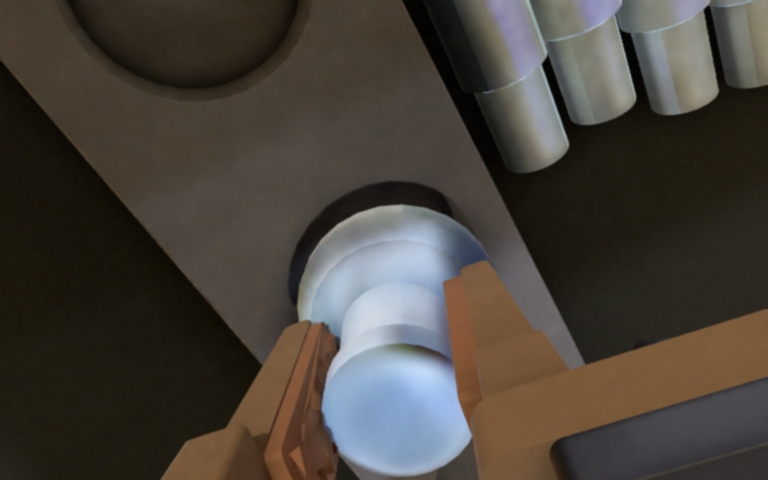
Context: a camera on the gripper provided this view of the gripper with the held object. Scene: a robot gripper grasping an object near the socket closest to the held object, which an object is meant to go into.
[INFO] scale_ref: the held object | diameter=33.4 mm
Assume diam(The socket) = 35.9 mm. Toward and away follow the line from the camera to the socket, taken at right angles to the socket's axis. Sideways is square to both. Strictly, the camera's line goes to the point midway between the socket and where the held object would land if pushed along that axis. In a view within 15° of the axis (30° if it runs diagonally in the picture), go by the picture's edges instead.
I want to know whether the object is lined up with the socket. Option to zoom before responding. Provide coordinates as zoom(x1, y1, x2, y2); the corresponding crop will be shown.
zoom(140, 80, 540, 480)
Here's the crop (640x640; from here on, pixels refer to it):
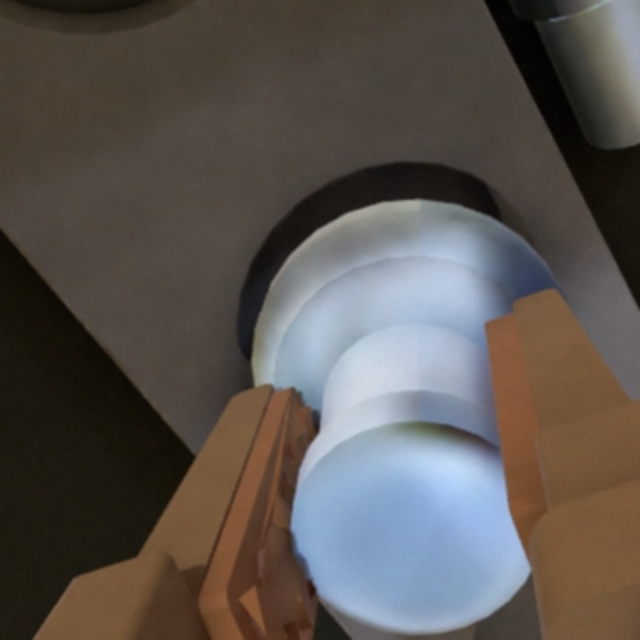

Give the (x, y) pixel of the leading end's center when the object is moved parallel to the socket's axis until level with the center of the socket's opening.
[391, 317]

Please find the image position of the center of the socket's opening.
[395, 313]

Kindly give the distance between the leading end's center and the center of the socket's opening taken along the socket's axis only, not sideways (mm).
8.3 mm

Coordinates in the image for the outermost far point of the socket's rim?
[466, 419]

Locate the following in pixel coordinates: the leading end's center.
[414, 350]

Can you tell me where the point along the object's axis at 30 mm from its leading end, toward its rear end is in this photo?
[415, 510]

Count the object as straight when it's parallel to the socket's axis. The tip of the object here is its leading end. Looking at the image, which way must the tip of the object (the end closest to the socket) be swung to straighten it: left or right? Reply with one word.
left

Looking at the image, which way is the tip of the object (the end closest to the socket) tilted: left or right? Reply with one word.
right

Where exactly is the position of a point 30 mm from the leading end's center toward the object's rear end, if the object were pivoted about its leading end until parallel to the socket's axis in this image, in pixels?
[527, 518]

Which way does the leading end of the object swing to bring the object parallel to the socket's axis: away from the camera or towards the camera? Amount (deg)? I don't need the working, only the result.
Towards, 12 degrees

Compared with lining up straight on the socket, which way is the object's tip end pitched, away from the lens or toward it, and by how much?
Away from the lens, 12°

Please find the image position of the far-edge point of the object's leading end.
[487, 471]

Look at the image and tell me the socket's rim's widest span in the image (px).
319 px

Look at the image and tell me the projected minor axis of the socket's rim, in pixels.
272 px

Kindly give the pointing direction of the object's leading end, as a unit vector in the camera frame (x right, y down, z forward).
[0.02, -0.34, 0.94]
